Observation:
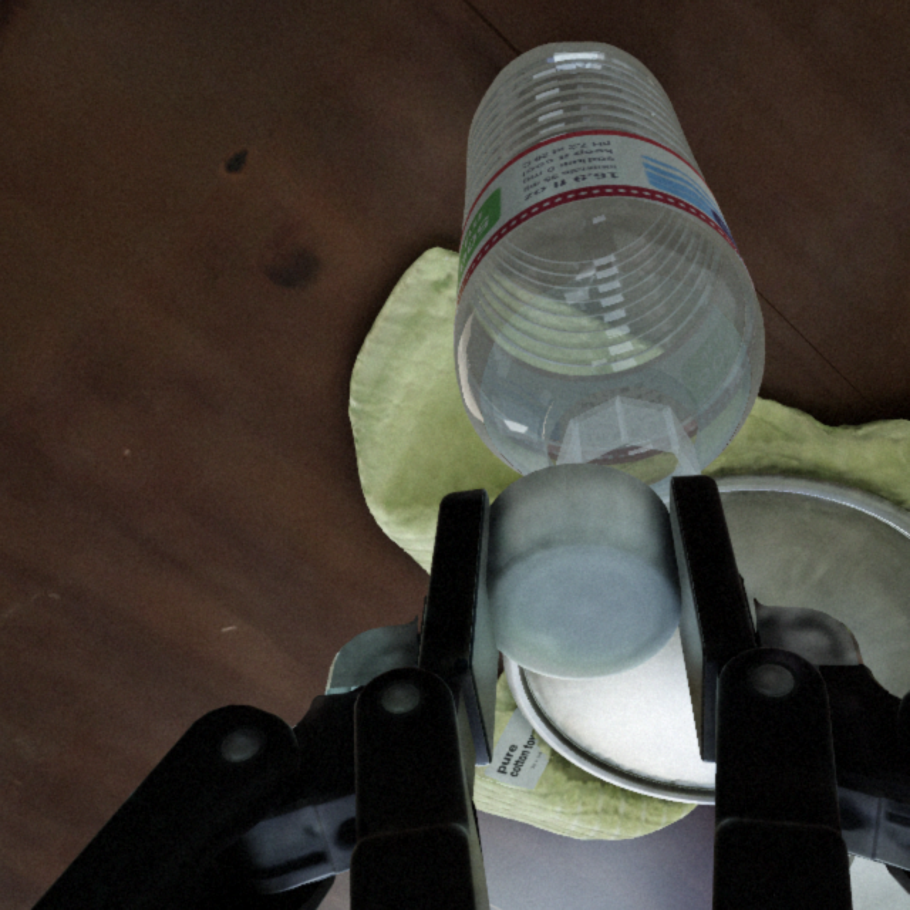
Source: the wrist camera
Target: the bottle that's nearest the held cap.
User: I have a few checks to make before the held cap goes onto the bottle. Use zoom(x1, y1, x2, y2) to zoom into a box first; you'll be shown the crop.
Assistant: zoom(380, 290, 780, 690)
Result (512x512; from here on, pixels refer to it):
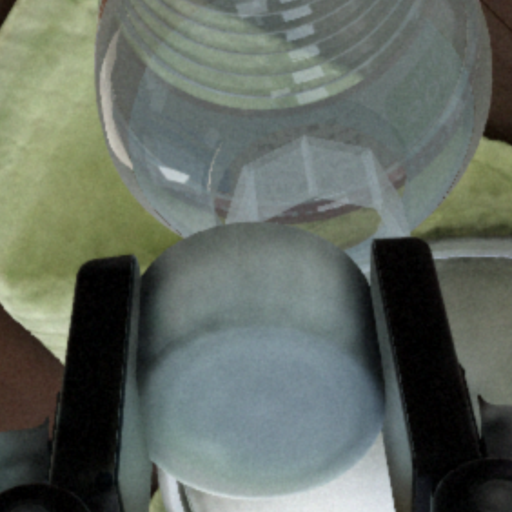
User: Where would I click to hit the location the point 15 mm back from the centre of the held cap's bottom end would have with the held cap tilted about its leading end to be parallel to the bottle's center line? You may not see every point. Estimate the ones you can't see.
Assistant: (259, 403)
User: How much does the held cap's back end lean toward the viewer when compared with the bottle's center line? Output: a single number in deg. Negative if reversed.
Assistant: -0.9
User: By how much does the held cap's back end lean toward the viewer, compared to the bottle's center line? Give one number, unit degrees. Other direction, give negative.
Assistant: -0.9
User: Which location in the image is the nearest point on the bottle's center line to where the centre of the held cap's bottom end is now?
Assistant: (337, 347)
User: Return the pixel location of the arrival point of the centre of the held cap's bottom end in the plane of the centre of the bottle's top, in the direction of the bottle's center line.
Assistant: (243, 235)
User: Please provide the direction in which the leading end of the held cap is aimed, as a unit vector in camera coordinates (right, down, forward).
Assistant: [0.06, -0.58, 0.81]
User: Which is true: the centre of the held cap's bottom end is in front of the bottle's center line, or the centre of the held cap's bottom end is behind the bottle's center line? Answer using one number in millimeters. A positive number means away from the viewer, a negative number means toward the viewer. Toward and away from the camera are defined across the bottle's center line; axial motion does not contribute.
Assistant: -6.1
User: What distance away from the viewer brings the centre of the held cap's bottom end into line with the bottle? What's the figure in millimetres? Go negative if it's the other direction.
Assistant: 6.1
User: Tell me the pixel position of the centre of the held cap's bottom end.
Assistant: (251, 319)
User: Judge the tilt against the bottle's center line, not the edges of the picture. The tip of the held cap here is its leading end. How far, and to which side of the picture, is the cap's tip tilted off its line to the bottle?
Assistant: 1.7° to the right
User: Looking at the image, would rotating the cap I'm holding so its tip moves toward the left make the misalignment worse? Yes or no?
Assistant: No
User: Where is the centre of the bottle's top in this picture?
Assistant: (322, 263)
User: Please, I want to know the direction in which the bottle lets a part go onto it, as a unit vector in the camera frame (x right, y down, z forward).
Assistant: [0.03, -0.57, 0.82]
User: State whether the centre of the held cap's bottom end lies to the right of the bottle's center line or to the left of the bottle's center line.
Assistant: Left
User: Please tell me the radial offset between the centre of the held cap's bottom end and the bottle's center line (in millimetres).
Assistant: 11.6 mm
